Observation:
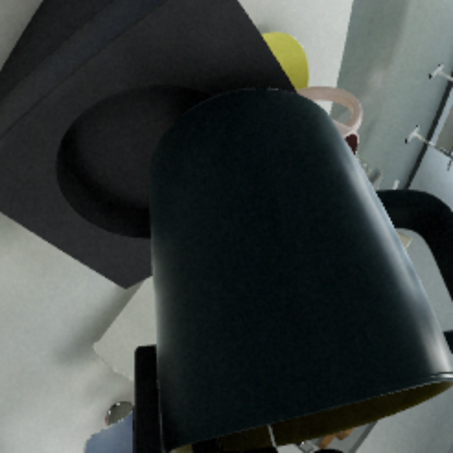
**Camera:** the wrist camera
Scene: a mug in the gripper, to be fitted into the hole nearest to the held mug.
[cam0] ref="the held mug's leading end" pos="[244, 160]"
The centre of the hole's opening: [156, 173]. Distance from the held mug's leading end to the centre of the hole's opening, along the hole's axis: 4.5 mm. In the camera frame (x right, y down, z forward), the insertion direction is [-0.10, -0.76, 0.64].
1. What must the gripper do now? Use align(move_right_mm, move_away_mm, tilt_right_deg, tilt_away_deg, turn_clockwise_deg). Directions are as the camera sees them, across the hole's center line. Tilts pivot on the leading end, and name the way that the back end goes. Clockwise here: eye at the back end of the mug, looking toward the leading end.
align(-35.0, 1.4, 0, -5, 0)
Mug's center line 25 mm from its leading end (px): [259, 210]
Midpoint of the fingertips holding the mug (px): [171, 363]
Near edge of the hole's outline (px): [129, 88]
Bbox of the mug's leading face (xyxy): [153, 85, 329, 216]
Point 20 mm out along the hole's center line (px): [160, 209]
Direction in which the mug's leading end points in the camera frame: [-0.11, -0.82, 0.57]
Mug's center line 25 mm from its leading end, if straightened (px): [259, 205]
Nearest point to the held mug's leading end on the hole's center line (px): [157, 181]
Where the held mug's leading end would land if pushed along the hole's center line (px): [242, 153]
